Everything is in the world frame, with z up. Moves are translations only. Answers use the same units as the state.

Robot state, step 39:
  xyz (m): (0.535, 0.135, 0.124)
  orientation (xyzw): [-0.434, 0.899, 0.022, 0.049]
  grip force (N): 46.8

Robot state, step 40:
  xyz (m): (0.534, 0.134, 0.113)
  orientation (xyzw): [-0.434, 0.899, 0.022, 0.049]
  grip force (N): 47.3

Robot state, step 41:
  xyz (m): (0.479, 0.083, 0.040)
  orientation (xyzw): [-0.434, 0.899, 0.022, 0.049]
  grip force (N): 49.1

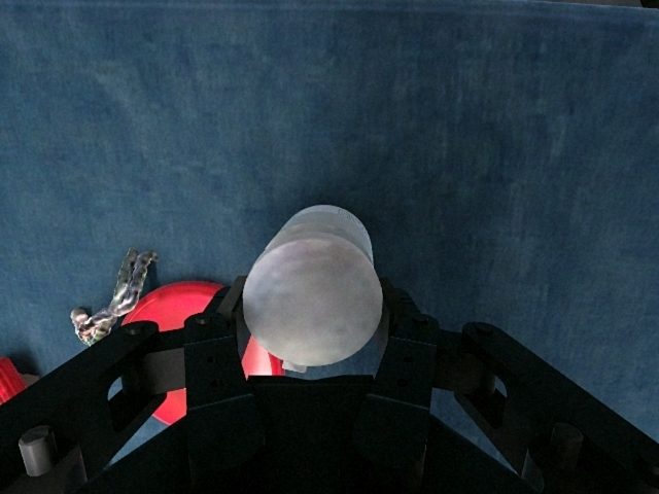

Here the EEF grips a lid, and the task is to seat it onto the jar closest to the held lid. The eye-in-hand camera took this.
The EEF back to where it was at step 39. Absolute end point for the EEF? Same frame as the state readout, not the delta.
(0.535, 0.135, 0.124)
